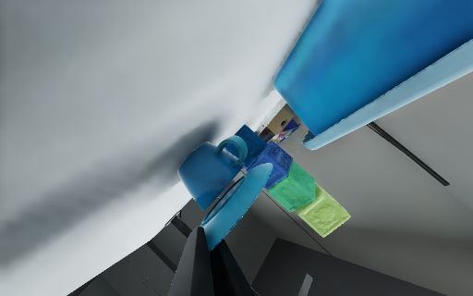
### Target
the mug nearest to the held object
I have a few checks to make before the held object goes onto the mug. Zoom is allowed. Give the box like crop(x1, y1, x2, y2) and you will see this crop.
crop(150, 140, 280, 270)
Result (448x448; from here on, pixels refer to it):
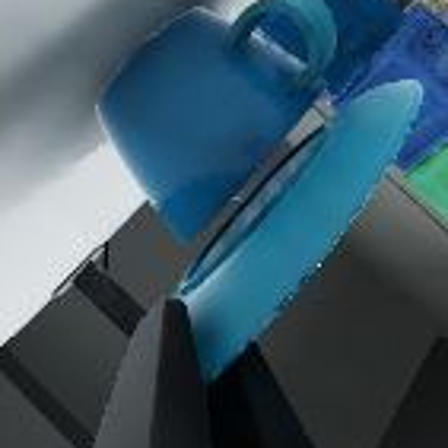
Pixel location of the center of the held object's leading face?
x=255, y=199
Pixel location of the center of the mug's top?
x=259, y=159
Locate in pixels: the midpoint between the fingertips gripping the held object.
x=178, y=313
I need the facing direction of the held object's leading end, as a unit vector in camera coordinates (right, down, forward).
[-0.73, -0.68, 0.08]
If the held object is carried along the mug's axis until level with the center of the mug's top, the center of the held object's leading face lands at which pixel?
x=240, y=184
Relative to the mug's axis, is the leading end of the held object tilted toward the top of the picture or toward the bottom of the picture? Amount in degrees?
up, 1.3 degrees
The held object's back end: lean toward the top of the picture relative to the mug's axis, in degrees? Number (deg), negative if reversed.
-1.3
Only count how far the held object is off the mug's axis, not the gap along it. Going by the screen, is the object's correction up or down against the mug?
The correction is up on the screen.
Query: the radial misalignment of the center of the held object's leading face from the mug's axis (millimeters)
15.2 mm
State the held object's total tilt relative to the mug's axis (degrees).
1.3 degrees
